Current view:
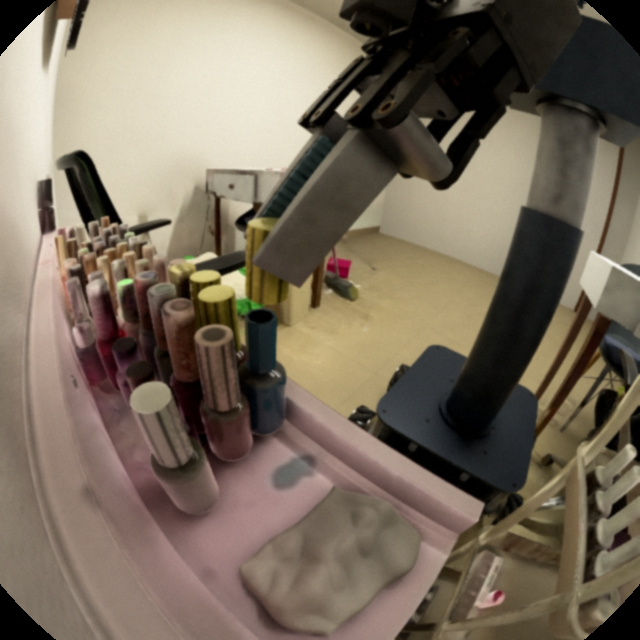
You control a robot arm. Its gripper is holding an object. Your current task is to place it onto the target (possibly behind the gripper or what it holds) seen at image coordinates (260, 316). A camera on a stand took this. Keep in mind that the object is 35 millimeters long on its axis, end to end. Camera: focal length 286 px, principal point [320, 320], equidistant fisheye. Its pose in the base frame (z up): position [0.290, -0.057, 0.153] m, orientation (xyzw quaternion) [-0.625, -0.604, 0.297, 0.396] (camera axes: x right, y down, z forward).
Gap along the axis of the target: 11.4 mm
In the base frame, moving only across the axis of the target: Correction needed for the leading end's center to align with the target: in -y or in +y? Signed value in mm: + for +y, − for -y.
-2.7
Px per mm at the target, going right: 2.0
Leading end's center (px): [266, 293]
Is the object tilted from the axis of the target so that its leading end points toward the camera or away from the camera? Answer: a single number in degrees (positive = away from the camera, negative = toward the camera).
+4
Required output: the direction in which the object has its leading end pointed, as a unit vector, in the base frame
[-0.06, -0.02, -1.00]
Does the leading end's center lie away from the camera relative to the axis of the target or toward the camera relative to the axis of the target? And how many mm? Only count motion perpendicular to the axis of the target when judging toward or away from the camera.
1.9 mm away
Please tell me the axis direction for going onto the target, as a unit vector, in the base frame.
[0.00, 0.00, -1.00]
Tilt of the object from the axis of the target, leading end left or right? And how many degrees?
1 degree left
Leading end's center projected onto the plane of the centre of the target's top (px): [266, 314]
